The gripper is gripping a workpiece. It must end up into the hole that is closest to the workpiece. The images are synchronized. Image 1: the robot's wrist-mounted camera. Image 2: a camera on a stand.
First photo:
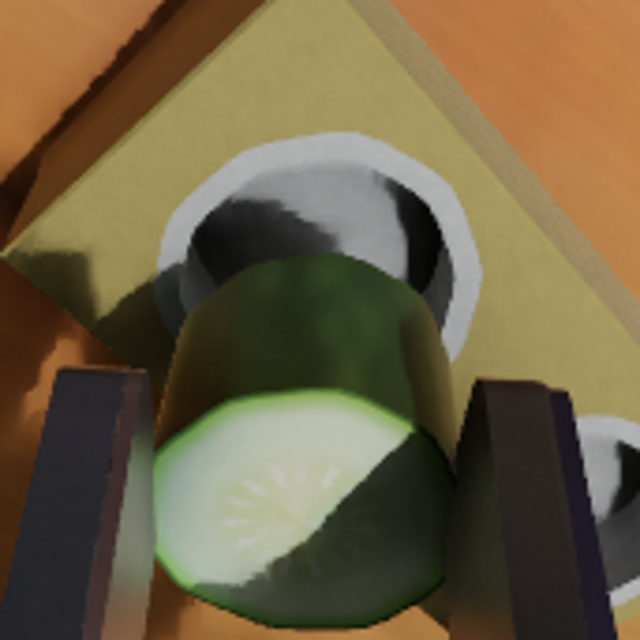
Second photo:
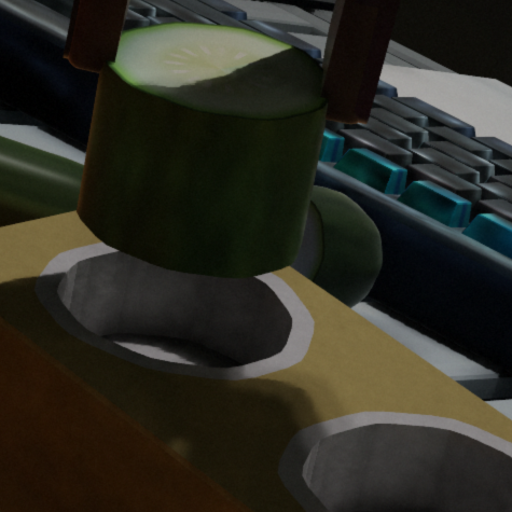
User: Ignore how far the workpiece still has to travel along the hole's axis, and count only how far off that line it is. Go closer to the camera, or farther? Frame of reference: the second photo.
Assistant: Farther.
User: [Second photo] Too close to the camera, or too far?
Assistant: Too close.
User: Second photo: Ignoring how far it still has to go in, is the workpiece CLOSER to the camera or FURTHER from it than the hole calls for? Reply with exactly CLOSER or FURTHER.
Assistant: CLOSER
